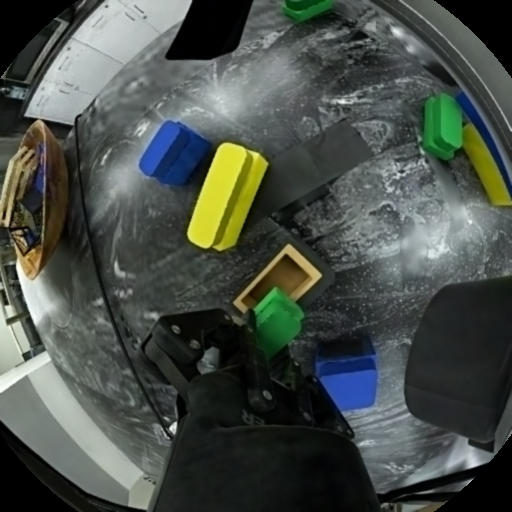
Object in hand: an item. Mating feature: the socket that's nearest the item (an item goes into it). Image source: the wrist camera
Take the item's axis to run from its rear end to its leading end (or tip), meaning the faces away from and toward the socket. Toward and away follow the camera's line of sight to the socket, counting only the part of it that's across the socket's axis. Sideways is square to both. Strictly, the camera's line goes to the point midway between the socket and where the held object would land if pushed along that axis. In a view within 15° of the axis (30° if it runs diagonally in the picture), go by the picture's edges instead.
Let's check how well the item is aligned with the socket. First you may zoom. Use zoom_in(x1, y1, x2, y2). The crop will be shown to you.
zoom_in(190, 200, 400, 410)
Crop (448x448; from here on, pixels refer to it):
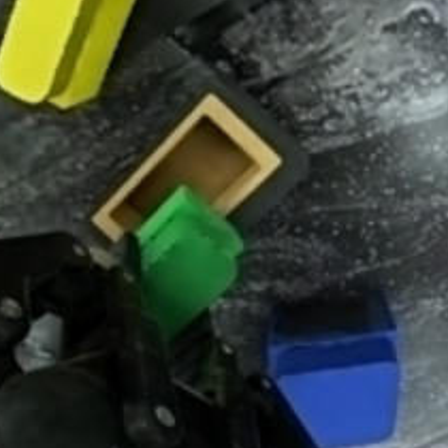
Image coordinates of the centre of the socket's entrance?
(181, 193)
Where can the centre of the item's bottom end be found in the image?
(159, 259)
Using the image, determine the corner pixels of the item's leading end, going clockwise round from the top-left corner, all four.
(183, 183), (237, 229), (137, 324), (84, 284)
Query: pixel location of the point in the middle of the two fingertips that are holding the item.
(151, 275)
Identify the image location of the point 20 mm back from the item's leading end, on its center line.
(160, 282)
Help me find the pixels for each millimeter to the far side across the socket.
2.2
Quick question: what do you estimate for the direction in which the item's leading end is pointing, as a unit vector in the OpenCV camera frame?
[0.01, -0.16, 0.99]
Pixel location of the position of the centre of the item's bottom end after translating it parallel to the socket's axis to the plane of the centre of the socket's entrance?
(164, 250)
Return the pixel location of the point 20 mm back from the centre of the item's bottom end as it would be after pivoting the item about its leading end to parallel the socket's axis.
(147, 282)
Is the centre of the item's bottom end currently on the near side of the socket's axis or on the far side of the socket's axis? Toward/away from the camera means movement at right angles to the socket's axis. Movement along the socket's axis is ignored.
far side
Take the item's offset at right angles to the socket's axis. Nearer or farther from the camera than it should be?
farther
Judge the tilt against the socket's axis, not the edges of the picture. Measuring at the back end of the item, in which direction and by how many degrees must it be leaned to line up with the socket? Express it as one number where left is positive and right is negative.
+13°
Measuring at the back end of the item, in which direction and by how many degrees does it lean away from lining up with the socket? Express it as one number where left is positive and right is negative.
-13°
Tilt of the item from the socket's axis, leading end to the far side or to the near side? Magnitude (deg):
8° to the far side
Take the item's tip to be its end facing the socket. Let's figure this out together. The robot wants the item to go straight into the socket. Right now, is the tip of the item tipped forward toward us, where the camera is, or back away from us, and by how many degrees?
Back away from us, 8 degrees.
